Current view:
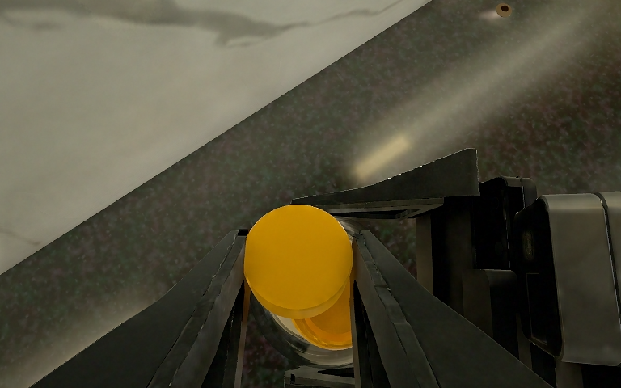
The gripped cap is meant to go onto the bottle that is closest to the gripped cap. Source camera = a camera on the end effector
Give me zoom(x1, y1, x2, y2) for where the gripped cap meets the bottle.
zoom(160, 118, 430, 388)
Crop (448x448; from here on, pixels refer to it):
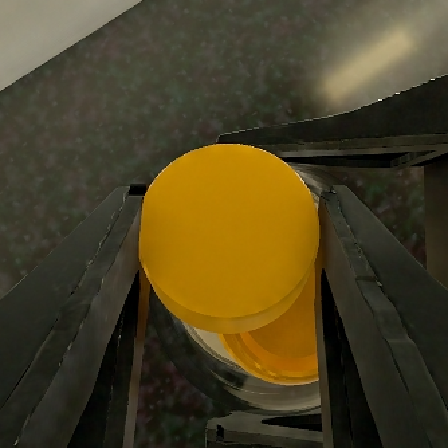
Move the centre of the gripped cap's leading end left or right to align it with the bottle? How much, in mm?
11.9 mm right
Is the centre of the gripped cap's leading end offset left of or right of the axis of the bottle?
left
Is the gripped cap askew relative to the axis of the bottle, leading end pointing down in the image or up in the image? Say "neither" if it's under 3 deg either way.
down
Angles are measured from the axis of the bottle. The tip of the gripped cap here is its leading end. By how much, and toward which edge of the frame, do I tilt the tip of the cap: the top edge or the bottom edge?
15° toward the top edge
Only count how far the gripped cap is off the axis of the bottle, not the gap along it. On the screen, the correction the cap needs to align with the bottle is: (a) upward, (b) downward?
(b) downward
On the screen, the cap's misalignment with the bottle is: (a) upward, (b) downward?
(a) upward
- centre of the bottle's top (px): [295, 306]
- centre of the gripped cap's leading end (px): [228, 246]
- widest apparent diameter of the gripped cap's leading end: 168 px
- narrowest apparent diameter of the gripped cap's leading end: 164 px
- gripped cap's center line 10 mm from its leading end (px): [228, 229]
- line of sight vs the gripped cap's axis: 15 deg
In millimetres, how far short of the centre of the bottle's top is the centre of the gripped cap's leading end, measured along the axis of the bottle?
Hard to tell from nearly end-on: roughly 0 to 8 mm. A look from the side would settle it.
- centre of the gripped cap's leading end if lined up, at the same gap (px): [298, 309]
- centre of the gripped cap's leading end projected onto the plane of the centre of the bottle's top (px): [229, 246]
